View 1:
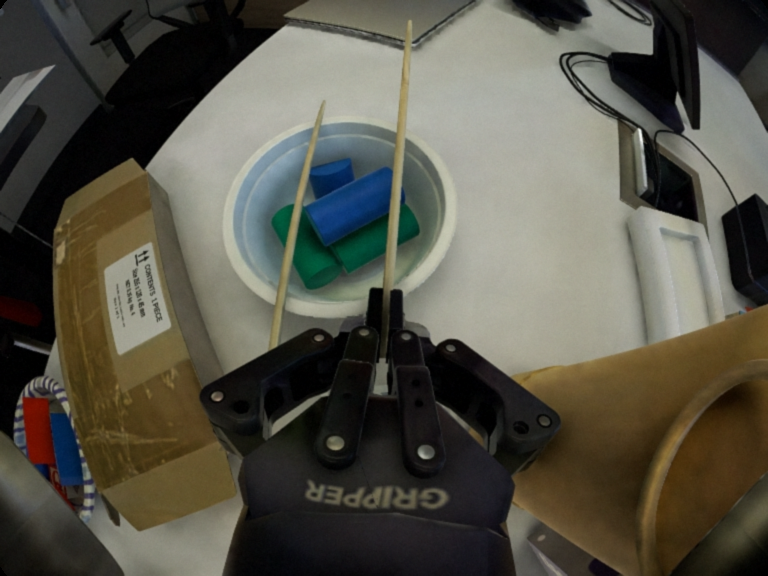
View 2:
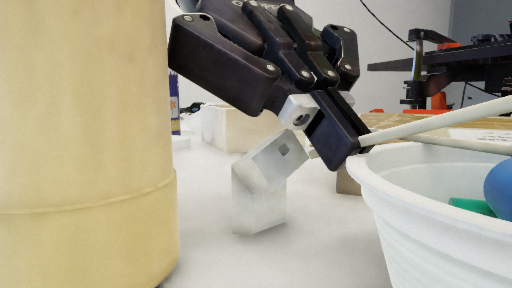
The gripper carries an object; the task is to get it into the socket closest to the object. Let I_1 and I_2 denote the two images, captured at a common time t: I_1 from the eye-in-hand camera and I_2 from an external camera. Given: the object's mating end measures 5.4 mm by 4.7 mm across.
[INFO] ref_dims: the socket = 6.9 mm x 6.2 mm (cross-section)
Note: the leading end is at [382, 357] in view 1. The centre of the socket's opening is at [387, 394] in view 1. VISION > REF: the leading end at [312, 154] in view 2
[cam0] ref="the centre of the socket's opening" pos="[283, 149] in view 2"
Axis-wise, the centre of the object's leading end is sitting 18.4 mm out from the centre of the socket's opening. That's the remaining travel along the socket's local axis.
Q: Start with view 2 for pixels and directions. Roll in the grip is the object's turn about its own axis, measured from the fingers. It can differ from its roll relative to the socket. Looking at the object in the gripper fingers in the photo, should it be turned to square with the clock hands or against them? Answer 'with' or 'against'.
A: with
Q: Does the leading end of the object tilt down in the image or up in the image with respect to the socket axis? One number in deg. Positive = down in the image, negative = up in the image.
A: -1
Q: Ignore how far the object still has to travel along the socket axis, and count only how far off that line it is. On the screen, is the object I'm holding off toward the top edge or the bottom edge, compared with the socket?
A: bottom
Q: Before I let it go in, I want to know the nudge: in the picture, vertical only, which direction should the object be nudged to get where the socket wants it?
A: Up
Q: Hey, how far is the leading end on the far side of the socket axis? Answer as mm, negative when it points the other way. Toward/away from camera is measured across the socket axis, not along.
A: 4
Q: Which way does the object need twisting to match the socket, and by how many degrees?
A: Counterclockwise, 12°
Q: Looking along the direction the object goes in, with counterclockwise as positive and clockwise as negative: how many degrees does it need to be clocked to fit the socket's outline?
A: 12°
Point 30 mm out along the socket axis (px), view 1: [392, 339]
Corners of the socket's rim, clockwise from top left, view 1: [379, 392], [391, 391], [396, 395], [384, 396]
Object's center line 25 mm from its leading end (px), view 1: [385, 311]
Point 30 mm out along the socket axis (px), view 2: [316, 138]
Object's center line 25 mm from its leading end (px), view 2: [344, 145]
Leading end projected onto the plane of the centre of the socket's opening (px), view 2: [292, 159]
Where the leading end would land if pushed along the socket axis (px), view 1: [379, 389]
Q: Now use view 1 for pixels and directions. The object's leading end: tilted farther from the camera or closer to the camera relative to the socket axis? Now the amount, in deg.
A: 1° closer
